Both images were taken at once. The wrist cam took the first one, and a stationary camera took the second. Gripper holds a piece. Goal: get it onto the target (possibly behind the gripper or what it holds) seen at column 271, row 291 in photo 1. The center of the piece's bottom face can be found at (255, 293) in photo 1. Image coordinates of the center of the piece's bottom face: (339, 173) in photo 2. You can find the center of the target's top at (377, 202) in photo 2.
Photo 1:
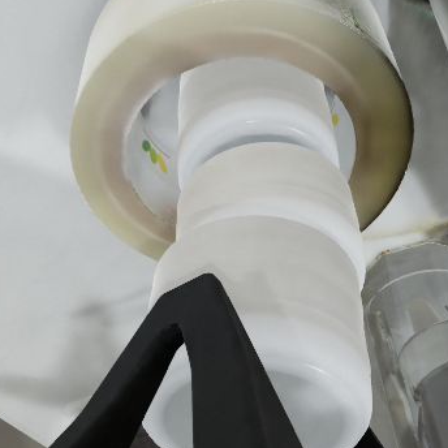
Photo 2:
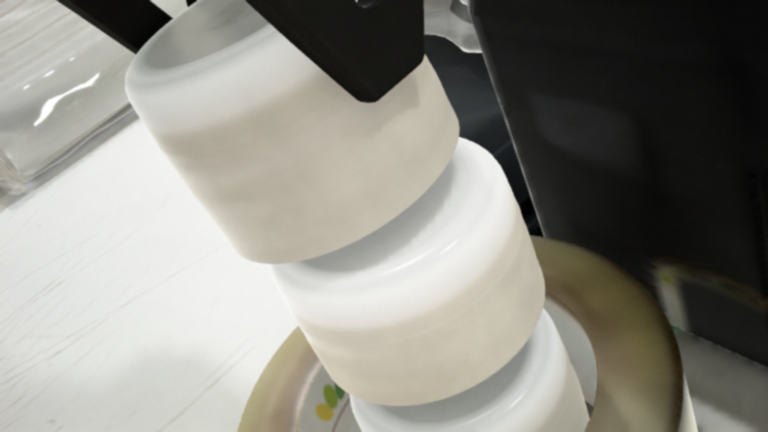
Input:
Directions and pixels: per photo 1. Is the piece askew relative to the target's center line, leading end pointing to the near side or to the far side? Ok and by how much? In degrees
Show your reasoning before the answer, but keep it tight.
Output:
If it were straight, the piece would be seen about 49° from end-on
It's seen about 47° from end-on
Its rear end leans 49 - 47 = 2° to the near side, so its leading end points to the far side
Final answer: 2 degrees to the far side
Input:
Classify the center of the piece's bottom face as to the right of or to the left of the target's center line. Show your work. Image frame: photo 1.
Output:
Leading end at (255, 293), target at (271, 291)
Gap along the axis ≈ 6.2 mm
Pushed straight on, it lands at (253, 276)
Its miss has a component of 16.4 px left
Scale that way ≈ 3.69 px/mm
Offset = 16.4 / 3.69 = 4.4 mm
Final answer: left
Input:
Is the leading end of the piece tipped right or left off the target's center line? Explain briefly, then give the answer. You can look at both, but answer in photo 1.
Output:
Leading end at (255, 293)
10 mm back along its center line: (254, 322)
If it were straight, that would be at (257, 323)
The difference has a component of 2.6 px left
At about 3.98 px/mm, that's 2.6 / 3.98 = 0.7 mm
Its rear end leans asin(0.7 / 10) = 4° that way, so its leading end points right
Final answer: right
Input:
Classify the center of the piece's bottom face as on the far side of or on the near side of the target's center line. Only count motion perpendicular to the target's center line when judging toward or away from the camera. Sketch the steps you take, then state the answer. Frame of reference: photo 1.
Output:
Photo 1: leading end at (255, 293), target at (271, 291)
Photo 2: leading end at (339, 173), target at (377, 202)
Let g be the gap along the axis, d the offset away from photo 1's camera, and s the offset to the right in photo 1
s ≈ -4.4 mm
In photo 1 it looks 0.2 mm out along the axis: 0.76 g + 0.65 d + 0.01 s = 0.2
In photo 2 it looks 8.9 mm out along the axis: 0.84 g - 0.54 d = 8.9
Solving: g = 6.2 mm, d = -6.9 mm
Final answer: near side
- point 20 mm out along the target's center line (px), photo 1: (277, 350)
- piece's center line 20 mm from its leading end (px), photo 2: (292, 94)
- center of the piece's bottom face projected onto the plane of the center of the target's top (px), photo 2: (351, 196)
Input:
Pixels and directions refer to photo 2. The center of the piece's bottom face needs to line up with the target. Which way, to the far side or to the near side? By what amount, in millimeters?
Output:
6.9 mm to the near side
